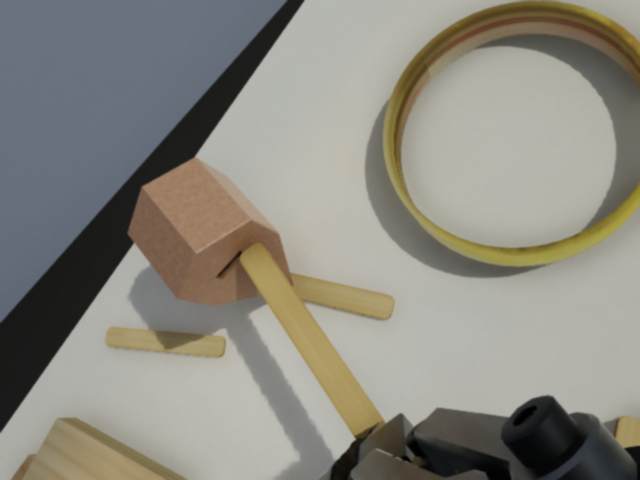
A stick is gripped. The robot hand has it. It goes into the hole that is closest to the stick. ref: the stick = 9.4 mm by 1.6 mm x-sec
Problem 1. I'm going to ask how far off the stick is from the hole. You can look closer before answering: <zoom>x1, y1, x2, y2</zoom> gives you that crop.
<zoom>200, 180, 330, 310</zoom>
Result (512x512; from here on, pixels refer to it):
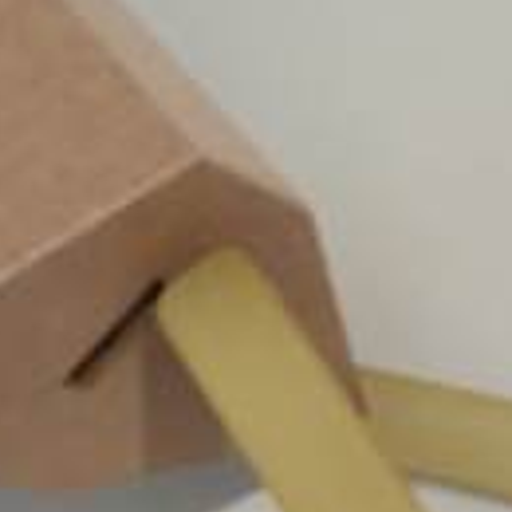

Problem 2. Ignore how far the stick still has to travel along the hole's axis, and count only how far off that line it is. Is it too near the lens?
Yes

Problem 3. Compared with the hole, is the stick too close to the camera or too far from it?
Too close

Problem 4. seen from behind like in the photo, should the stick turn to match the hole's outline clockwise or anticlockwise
anticlockwise

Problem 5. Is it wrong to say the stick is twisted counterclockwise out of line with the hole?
Yes

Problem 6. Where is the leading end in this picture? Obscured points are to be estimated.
x=193, y=272

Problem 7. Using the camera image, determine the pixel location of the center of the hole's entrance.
x=120, y=337

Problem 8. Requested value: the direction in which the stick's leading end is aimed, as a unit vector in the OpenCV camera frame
[-0.54, -0.72, 0.44]

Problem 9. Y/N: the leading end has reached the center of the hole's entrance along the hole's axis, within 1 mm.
yes

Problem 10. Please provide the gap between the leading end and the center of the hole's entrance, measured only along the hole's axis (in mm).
0.8 mm

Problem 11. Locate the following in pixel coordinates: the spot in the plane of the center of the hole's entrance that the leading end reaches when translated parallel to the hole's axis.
x=188, y=266
